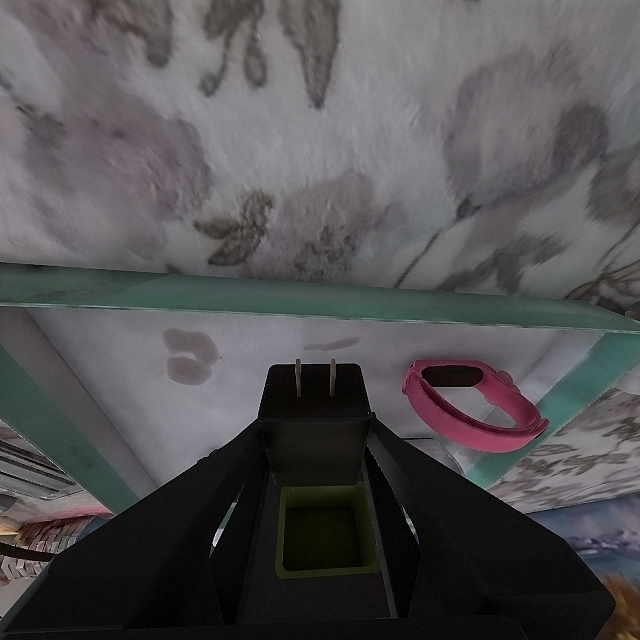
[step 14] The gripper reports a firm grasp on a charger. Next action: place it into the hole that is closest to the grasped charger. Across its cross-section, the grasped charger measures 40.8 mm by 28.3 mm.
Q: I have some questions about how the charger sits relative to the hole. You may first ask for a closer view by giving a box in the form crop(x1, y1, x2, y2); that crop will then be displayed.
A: crop(130, 270, 500, 640)
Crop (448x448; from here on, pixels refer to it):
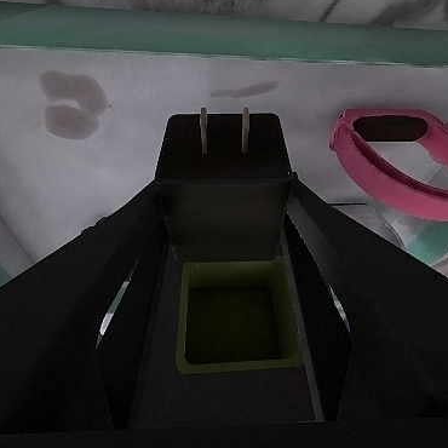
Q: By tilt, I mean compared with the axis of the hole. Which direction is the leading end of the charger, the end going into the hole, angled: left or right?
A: right
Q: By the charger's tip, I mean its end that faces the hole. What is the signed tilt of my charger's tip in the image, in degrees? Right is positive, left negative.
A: 6°
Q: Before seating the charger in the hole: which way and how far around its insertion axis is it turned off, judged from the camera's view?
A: clockwise 2°
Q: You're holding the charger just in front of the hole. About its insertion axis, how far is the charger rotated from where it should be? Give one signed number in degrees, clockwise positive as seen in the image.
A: +2°
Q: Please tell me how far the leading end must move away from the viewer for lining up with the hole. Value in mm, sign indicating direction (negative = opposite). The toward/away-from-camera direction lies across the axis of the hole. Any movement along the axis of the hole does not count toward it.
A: -17.8
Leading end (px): (225, 223)
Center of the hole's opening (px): (239, 306)
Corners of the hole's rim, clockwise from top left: (189, 263), (282, 260), (300, 358), (183, 365)
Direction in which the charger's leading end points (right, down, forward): [0.00, 0.84, 0.54]
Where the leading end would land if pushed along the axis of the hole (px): (221, 247)
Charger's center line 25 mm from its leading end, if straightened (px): (231, 191)
